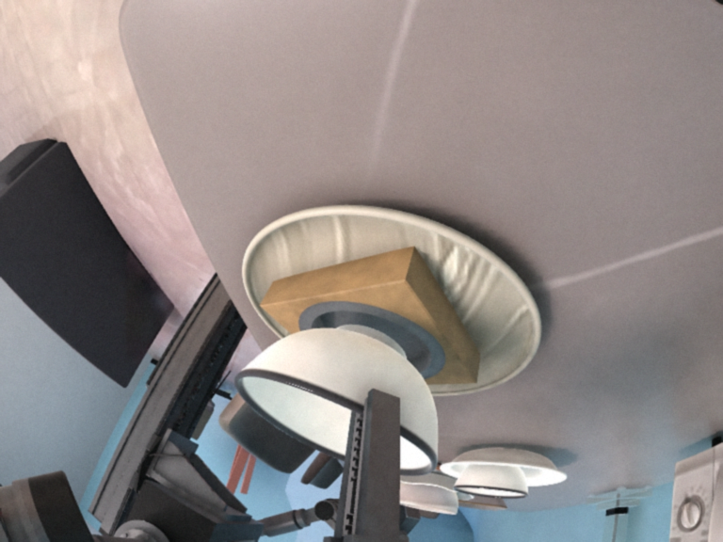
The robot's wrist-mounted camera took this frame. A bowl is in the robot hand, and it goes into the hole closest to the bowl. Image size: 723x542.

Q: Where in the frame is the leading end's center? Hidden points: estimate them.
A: (369, 348)
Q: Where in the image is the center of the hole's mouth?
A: (369, 348)
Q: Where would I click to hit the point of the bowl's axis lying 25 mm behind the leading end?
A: (353, 383)
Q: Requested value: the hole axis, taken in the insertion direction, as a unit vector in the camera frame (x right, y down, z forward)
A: [0.29, -0.73, 0.62]
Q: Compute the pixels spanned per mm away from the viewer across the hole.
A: 0.7
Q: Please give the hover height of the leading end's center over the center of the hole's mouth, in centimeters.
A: 0.59 cm
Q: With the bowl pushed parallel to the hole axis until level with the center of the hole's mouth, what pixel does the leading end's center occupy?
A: (371, 340)
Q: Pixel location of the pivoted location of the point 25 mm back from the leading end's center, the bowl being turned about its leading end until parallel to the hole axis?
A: (356, 385)
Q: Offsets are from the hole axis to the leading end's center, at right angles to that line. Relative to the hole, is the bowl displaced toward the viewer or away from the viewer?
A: Toward the viewer
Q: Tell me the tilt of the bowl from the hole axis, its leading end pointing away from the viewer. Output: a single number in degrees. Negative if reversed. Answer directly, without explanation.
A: 3.2
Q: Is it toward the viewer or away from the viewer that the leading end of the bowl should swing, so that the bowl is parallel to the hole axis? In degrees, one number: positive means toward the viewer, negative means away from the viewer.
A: 3.2
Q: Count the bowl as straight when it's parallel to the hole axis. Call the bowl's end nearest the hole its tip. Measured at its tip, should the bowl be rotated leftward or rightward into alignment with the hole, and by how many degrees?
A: Leftward, 5.0°
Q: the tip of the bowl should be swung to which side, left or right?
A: left
